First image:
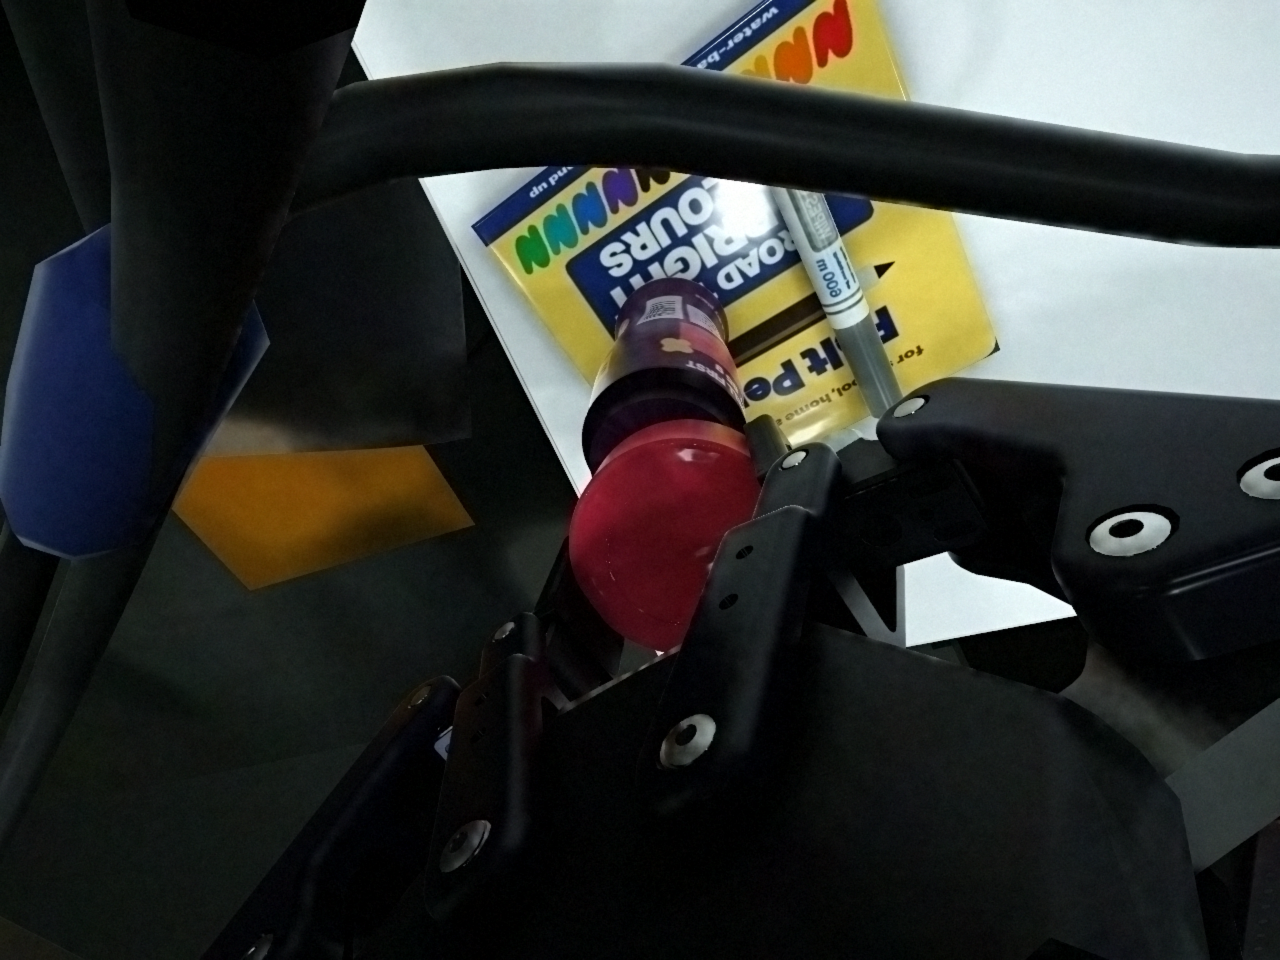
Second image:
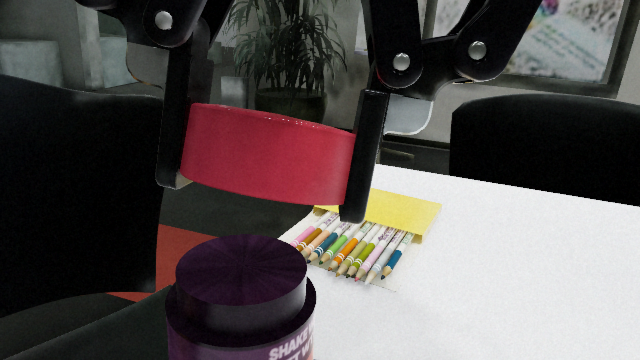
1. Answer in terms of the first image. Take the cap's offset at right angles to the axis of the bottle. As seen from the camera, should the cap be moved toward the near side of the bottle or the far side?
far

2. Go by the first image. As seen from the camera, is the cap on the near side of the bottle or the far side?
near

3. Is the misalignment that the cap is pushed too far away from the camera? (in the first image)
No

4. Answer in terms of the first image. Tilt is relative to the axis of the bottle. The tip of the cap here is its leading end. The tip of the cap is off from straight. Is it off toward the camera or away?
away

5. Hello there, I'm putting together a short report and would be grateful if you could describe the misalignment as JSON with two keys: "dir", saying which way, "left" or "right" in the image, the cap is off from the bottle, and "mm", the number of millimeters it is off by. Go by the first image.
{"dir": "right", "mm": 6.9}

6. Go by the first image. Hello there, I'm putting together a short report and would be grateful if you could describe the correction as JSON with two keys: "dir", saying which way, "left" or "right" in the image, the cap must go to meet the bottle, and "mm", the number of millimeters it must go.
{"dir": "left", "mm": 6.9}

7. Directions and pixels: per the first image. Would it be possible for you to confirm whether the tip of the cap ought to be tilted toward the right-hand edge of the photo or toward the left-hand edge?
It ought to be tilted toward the left-hand edge.

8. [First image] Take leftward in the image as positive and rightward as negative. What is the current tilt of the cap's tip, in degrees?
-4°
